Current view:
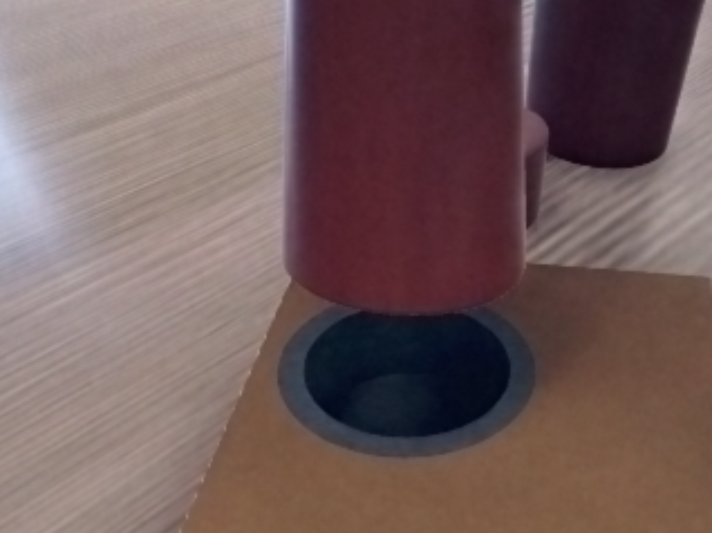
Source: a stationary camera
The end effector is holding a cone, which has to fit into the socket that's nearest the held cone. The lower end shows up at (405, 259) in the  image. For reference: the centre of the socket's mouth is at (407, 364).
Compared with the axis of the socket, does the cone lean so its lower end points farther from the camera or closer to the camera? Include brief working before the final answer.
Lower end at (405, 259)
10 mm back along its center line: (405, 148)
If it were straight, that would be at (401, 154)
The difference has a component of 6.4 px farther from the camera
At about 5.07 px/mm, that's 6.4 / 5.07 = 1.3 mm
Its top leans asin(1.3 / 10) = 7° that way, so its lower end points closer to the camera
Answer: Closer
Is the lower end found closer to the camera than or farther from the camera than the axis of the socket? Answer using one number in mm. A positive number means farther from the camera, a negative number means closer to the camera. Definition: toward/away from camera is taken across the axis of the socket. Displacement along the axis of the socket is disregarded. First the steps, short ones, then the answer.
Lower end at (405, 259), socket at (407, 364)
Gap along the axis ≈ 16.2 mm
Pushed straight in, it lands at (410, 384)
Its miss has a component of 20.2 px closer to the camera
Scale that way ≈ 5.36 px/mm
Offset = 20.2 / 5.36 = 3.8 mm
Answer: -3.8
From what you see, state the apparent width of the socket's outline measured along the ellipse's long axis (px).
207 px
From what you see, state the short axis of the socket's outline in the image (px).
133 px
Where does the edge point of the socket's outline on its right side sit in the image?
(509, 361)
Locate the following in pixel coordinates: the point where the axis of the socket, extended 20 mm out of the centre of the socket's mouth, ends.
(400, 202)
